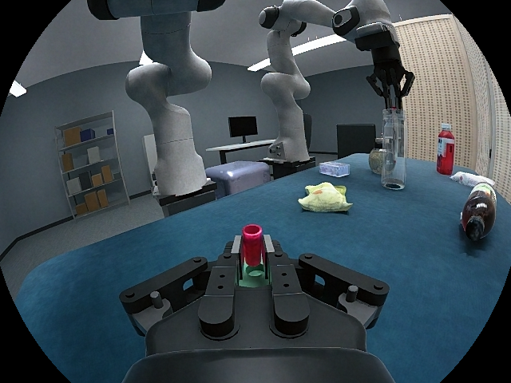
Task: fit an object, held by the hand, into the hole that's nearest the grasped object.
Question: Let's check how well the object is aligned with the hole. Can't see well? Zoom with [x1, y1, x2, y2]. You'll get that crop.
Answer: [210, 200, 310, 300]
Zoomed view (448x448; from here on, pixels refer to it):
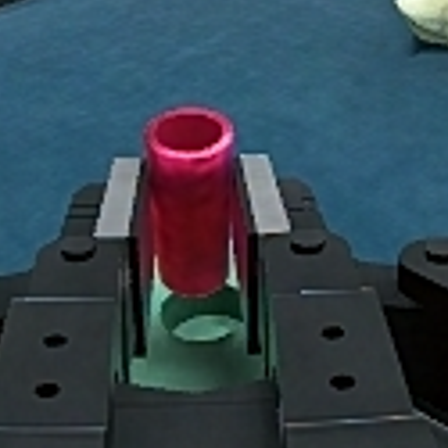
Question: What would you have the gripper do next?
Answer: Tilt the object's back end 4.4° left and 5.5° farther from the camera, pivoting on its lower end. Move the object 4.1 mm farther from the camera. Then push it straight in.
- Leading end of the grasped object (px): (194, 274)
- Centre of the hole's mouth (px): (203, 309)
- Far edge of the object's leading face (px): (190, 250)
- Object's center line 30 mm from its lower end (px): (189, 157)
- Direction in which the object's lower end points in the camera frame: [0.02, 0.92, 0.38]
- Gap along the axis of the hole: 13.9 mm
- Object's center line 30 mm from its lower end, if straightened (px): (175, 149)
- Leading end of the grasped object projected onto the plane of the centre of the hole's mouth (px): (201, 322)
